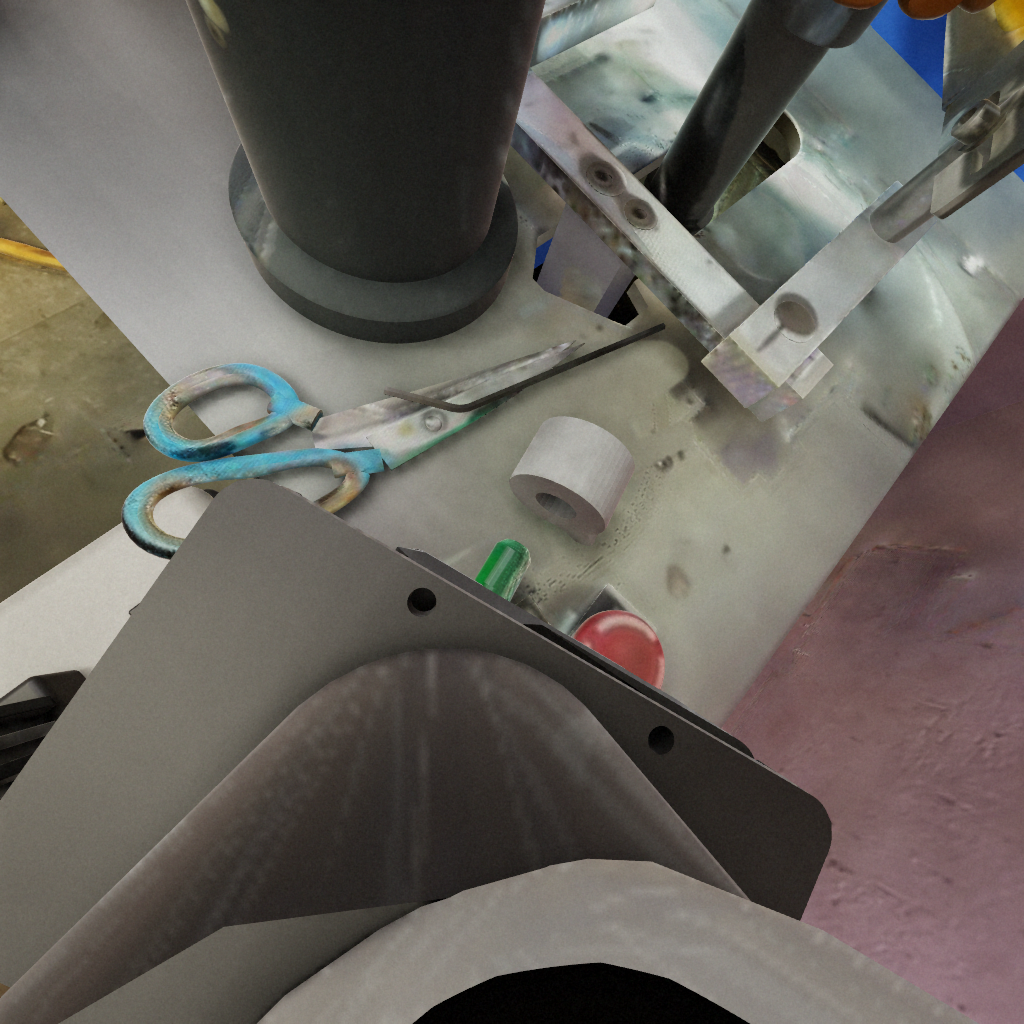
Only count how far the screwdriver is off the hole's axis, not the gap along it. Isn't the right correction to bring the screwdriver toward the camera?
No
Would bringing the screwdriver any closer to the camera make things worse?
Yes
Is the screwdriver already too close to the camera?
Yes
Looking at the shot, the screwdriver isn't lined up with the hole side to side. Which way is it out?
Left
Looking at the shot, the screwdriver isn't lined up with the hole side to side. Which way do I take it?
Right
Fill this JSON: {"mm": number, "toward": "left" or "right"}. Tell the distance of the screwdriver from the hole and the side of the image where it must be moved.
{"mm": 5.8, "toward": "right"}
